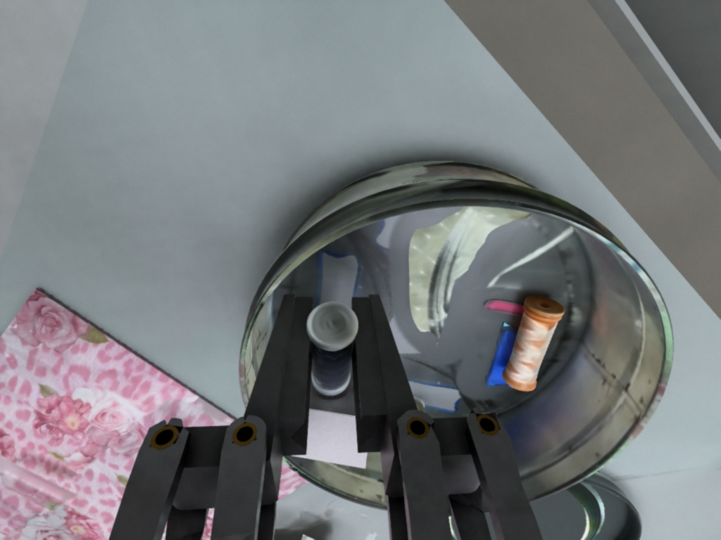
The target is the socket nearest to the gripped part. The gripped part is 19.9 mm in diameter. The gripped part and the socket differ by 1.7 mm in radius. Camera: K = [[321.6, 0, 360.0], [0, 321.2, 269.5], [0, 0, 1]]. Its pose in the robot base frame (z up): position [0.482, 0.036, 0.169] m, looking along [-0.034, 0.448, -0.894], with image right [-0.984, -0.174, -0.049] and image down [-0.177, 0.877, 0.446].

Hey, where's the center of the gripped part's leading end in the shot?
(331, 376)
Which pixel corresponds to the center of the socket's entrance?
(331, 381)
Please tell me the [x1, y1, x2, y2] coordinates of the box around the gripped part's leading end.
[311, 357, 350, 396]
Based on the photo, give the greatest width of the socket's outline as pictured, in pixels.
45
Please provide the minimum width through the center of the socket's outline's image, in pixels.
34
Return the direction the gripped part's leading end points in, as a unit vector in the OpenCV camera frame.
[-0.08, 0.60, 0.79]
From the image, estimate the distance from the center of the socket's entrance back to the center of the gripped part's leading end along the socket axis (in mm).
4.1
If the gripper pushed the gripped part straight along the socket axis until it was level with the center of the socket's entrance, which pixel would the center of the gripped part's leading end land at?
(330, 382)
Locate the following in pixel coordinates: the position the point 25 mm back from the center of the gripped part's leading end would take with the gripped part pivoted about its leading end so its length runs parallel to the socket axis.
(331, 337)
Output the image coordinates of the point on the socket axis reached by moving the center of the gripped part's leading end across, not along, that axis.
(331, 376)
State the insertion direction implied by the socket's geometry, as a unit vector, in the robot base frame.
[-0.13, 0.99, 0.00]
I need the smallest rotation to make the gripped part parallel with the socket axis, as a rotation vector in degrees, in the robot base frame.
[26, 3, 4]
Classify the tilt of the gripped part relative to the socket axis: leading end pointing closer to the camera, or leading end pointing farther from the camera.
Farther
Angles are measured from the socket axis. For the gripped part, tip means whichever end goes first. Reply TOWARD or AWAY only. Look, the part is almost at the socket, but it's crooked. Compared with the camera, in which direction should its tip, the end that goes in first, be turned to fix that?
TOWARD
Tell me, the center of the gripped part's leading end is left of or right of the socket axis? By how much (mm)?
0.1 mm left
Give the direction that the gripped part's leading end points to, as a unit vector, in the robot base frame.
[-0.05, 0.90, -0.43]
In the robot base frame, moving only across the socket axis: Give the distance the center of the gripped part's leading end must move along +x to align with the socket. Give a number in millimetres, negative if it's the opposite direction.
0.0
